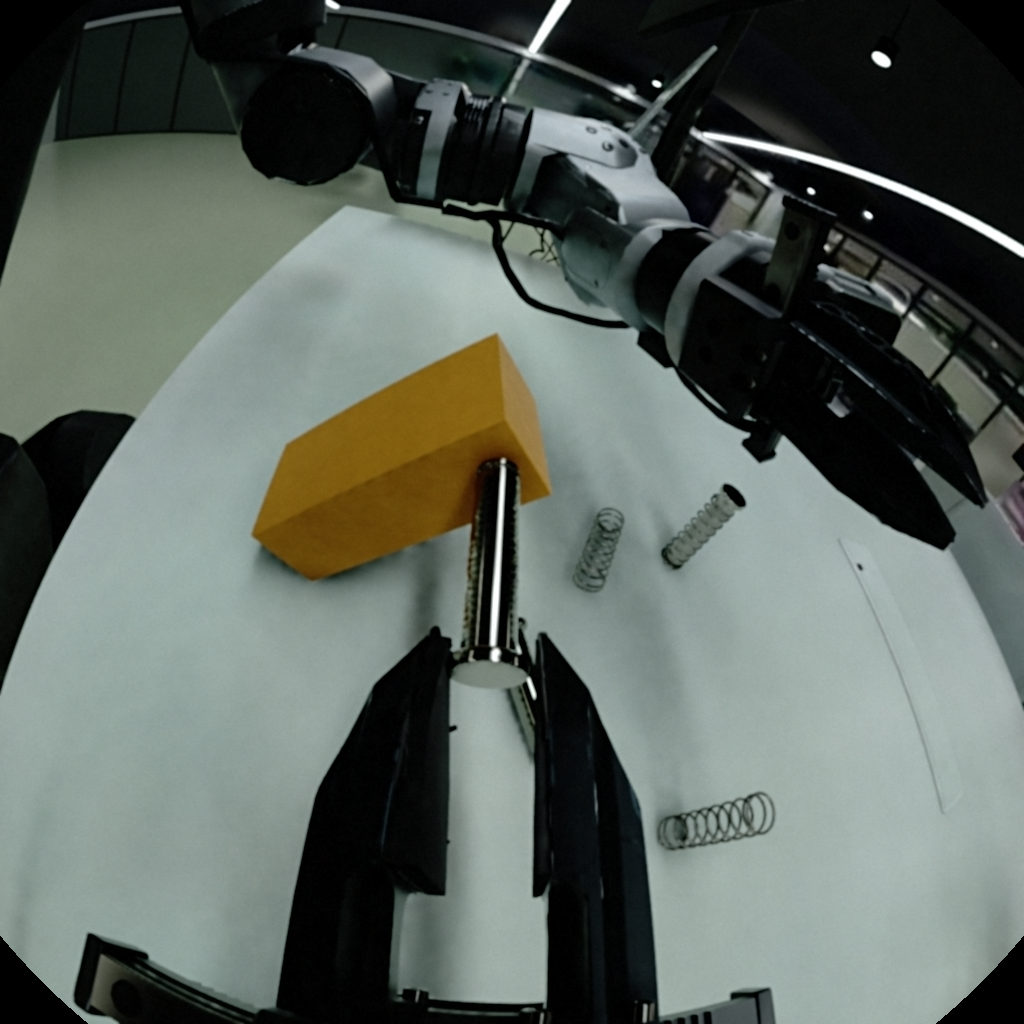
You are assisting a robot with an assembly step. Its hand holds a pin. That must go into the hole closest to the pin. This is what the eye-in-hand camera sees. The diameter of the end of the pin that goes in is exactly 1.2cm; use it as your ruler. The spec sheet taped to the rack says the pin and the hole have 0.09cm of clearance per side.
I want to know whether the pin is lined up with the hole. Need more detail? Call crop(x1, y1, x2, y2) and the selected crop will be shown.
crop(390, 390, 610, 610)
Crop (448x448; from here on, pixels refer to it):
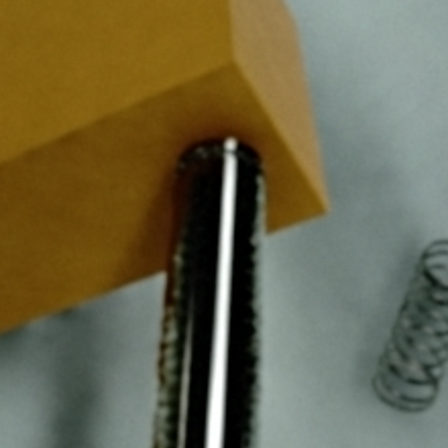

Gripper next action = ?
Swing the pin's rear end 5° to the right, pivoting on its leading end. Shift the pin 8.6 mm further from the camera. Then push it straight in.
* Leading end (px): [220, 167]
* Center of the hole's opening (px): [218, 198]
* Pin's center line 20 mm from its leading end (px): [214, 283]
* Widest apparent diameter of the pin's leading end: 88 px
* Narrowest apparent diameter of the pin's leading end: 63 px
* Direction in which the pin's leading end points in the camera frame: [0.02, -0.76, 0.65]
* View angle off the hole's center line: 46°
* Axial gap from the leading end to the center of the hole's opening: 2.7 mm
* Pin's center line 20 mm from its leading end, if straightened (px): [228, 282]
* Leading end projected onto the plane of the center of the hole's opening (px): [219, 154]
